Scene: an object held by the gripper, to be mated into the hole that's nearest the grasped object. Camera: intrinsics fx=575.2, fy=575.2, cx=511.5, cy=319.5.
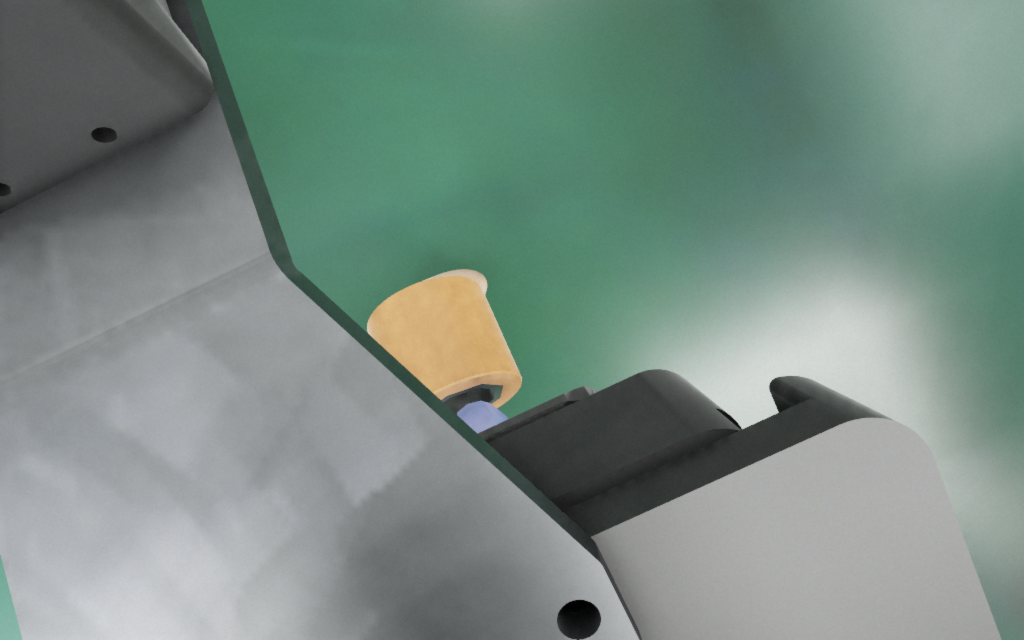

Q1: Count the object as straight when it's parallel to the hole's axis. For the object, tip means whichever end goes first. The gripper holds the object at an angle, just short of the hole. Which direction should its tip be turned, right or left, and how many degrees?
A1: Left, 3 degrees
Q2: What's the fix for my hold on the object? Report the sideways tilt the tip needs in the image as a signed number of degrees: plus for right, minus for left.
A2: -3°
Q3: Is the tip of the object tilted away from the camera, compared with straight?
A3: Yes
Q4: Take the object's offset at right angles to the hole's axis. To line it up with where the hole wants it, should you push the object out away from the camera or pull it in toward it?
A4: Pull in
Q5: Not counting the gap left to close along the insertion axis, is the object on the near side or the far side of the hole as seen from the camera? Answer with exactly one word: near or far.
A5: far
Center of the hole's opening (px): x=463, y=405
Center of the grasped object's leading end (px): x=474, y=411
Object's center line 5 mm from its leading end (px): x=479, y=427
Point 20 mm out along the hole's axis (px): x=490, y=475
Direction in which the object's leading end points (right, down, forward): [-0.31, -0.72, 0.61]
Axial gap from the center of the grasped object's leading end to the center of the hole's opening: 0.23 cm
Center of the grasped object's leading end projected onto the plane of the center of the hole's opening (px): x=471, y=404
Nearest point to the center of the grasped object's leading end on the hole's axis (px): x=466, y=412
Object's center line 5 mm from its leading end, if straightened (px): x=480, y=428
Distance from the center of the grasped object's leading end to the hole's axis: 0.28 cm
